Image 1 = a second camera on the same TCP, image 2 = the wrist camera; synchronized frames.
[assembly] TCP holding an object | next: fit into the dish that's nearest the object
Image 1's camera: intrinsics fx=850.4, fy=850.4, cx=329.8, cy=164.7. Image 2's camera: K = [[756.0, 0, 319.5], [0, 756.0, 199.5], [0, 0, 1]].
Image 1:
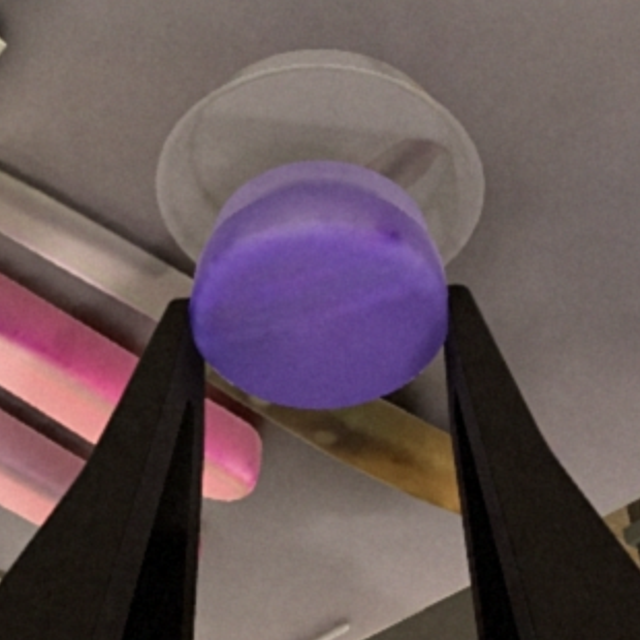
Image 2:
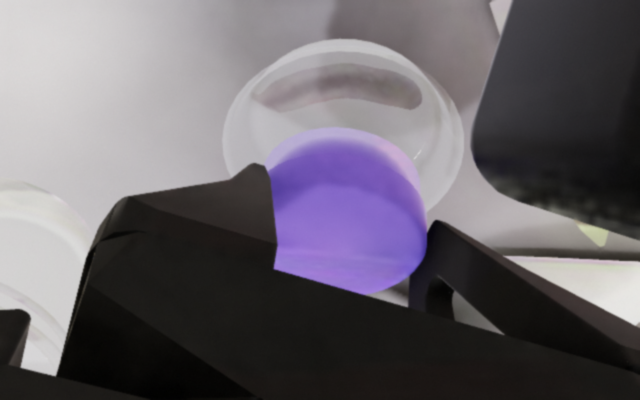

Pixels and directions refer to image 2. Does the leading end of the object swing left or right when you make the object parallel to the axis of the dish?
left
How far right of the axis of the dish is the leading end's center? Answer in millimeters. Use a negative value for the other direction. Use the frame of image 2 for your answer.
-0.4
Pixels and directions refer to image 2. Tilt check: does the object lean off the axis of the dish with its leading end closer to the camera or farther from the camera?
closer
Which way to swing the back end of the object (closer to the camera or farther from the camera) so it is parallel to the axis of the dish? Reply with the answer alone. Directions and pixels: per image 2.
closer
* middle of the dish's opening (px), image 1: (320, 199)
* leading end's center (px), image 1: (320, 250)
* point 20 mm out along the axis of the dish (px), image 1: (317, 281)
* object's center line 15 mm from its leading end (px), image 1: (319, 310)
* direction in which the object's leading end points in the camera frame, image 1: [0.00, -0.55, 0.84]
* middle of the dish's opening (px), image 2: (342, 151)
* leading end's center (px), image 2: (340, 185)
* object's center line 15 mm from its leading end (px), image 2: (335, 234)
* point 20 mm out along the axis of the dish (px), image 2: (341, 204)
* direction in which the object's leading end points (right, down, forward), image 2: [0.10, -0.74, 0.67]
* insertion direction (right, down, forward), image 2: [0.03, -0.66, 0.75]
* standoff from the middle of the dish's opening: 13.2 mm
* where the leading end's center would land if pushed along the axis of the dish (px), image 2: (341, 151)
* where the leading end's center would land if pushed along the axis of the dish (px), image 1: (321, 198)
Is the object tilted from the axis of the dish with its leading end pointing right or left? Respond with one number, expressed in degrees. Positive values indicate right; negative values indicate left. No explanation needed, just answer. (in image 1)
-1
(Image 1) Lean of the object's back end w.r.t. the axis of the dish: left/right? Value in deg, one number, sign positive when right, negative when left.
+1
